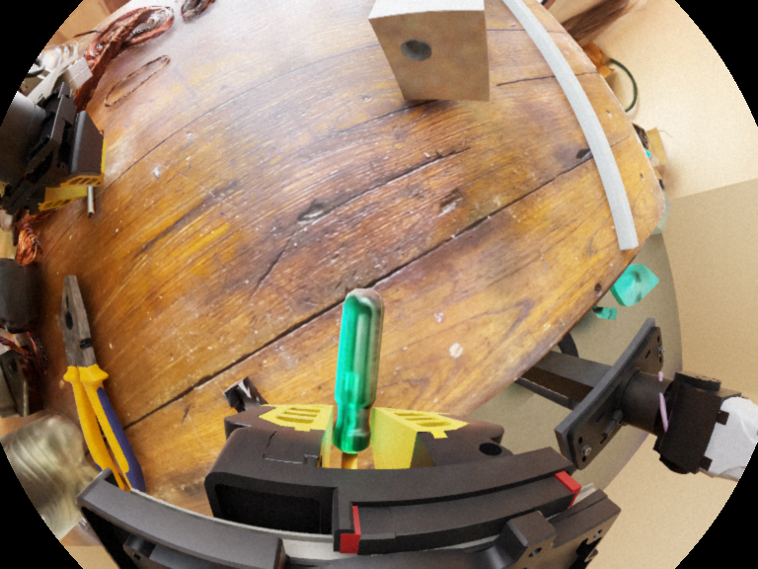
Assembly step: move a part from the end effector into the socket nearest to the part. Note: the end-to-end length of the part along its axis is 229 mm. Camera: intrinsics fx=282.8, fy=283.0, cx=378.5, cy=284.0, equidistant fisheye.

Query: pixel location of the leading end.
[365, 289]

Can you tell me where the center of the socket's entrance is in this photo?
[416, 50]

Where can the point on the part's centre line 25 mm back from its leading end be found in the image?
[359, 345]

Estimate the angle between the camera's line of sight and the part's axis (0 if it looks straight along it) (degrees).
81.6

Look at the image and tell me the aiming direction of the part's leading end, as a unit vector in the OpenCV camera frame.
[0.10, -0.98, 0.17]

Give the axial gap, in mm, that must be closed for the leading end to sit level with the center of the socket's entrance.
160.5 mm

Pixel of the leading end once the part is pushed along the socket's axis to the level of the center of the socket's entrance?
[417, 43]

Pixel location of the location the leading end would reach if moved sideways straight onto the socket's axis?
[366, 290]

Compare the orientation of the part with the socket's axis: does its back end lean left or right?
right

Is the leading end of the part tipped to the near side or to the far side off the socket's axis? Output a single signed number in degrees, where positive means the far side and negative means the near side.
7.1

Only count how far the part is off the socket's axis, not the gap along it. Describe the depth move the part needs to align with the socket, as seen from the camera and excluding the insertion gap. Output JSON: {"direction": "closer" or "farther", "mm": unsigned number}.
{"direction": "farther", "mm": 6.7}

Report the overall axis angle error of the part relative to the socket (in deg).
8.7
